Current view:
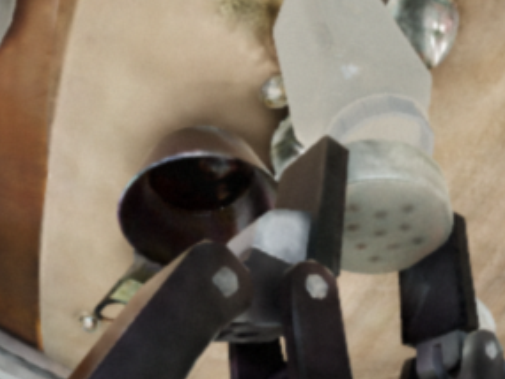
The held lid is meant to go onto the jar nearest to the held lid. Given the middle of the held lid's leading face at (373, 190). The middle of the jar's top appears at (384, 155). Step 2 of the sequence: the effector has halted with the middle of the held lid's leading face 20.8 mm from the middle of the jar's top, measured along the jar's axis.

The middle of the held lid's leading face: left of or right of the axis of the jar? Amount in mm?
left, 7.0 mm

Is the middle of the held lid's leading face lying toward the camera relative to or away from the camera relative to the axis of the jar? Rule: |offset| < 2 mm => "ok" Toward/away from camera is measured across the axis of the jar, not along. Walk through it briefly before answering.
Leading end at (373, 190), jar at (384, 155)
Gap along the axis ≈ 20.8 mm
Pushed straight on, it lands at (356, 144)
Its miss has a component of 20.9 px toward the camera
Scale that way ≈ 2.25 px/mm
Offset = 20.9 / 2.25 = 9.3 mm
Answer: toward

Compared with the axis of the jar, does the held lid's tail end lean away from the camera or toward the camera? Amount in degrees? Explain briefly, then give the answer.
Leading end at (373, 190)
10 mm back along its center line: (376, 216)
If it were straight, that would be at (383, 215)
The difference has a component of 1.5 px toward the camera
At about 2.3 px/mm, that's 1.5 / 2.3 = 0.7 mm
Its tail end leans asin(0.7 / 10) = 4° that way, so its leading end points away from the camera
Answer: toward, 4°

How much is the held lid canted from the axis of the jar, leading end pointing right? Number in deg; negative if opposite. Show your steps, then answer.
Leading end at (373, 190)
10 mm back along its center line: (376, 216)
If it were straight, that would be at (383, 215)
The difference has a component of 7.5 px left
At about 3.68 px/mm, that's 7.5 / 3.68 = 2.0 mm
Its tail end leans asin(2.0 / 10) = 12° that way, so its leading end points right
Answer: 12

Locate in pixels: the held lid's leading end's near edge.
(352, 138)

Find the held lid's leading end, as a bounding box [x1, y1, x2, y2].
[301, 136, 444, 234]

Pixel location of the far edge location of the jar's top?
(397, 188)

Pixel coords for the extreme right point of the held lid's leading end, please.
(443, 172)

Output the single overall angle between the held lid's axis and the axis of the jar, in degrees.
12°
